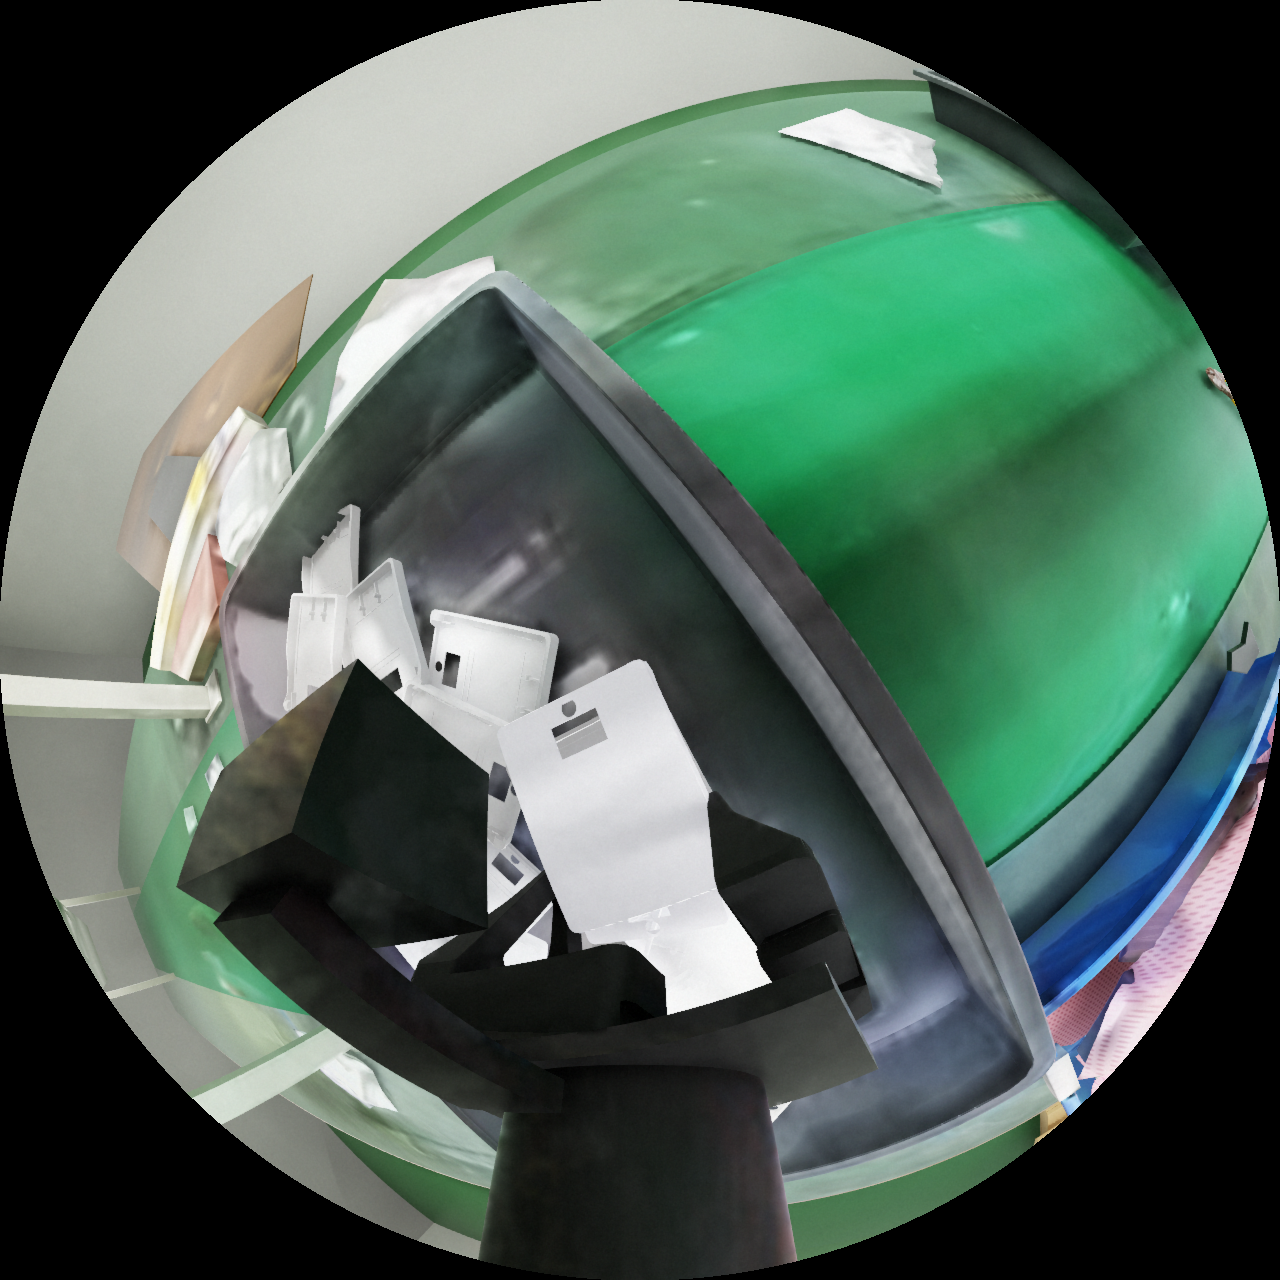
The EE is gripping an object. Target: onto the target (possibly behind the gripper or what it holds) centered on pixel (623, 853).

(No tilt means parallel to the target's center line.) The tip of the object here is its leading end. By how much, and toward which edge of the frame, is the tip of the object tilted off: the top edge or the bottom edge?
12° toward the bottom edge

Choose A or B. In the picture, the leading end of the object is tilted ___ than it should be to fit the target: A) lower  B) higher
A

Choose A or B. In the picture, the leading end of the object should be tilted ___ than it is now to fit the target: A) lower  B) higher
B

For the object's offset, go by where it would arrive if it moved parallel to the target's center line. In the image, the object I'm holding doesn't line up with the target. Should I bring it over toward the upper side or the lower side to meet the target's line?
lower

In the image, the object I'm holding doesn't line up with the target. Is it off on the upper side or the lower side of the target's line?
upper

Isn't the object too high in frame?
Yes

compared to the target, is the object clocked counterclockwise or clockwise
counterclockwise

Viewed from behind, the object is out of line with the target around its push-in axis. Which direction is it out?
Counterclockwise

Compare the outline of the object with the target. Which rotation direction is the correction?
Clockwise

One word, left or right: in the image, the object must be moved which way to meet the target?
left

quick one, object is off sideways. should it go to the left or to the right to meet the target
to the left

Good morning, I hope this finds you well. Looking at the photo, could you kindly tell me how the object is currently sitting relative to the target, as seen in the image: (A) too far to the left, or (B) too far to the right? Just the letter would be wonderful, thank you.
B
